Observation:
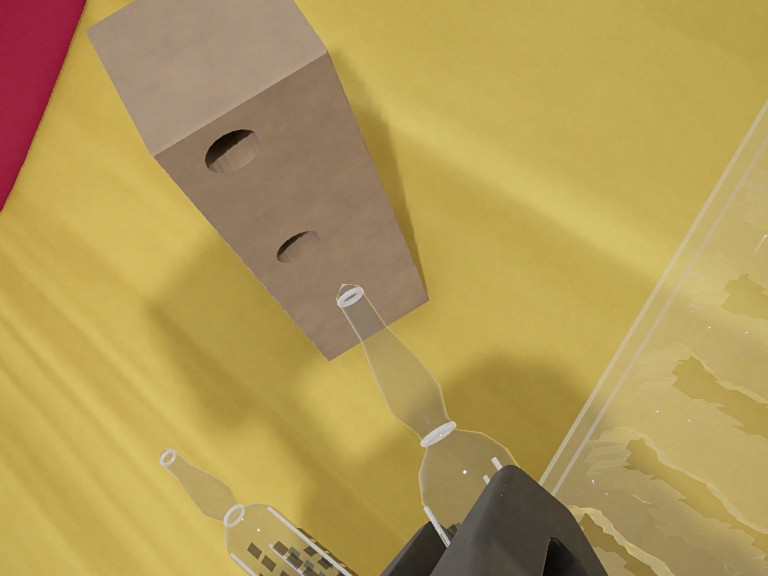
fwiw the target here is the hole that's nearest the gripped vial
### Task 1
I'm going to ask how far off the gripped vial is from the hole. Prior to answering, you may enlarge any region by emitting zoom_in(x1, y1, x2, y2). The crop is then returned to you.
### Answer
zoom_in(180, 140, 480, 440)
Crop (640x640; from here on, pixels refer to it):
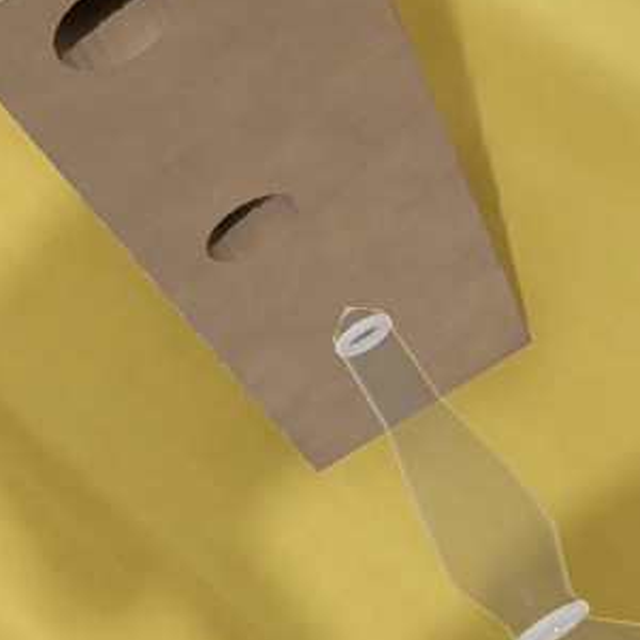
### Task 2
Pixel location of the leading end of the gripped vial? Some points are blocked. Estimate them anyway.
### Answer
(345,307)
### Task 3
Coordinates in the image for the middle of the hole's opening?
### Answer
(253,228)
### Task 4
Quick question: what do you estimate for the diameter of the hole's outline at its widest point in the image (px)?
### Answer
105 px
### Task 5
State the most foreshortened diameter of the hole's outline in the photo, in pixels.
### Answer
52 px
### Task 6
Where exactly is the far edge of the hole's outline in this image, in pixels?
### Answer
(266,250)
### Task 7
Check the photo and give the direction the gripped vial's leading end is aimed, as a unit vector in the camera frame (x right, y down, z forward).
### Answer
[-0.52, -0.78, 0.34]
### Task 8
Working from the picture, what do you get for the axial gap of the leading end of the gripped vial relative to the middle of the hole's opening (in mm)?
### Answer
9.7 mm
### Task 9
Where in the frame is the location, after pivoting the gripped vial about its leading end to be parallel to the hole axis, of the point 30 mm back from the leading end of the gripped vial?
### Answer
(526,605)
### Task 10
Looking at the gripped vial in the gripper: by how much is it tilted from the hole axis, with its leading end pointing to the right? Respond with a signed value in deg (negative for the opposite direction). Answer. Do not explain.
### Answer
-1
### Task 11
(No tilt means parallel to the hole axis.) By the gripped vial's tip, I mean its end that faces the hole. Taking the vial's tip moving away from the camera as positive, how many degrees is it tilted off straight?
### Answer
-4°
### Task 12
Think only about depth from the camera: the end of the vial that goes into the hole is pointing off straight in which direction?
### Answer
Toward the camera
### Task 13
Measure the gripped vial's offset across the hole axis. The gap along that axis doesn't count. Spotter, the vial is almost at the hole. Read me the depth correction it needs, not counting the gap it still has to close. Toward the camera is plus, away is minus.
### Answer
+2.3 mm
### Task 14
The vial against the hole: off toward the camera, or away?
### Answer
away
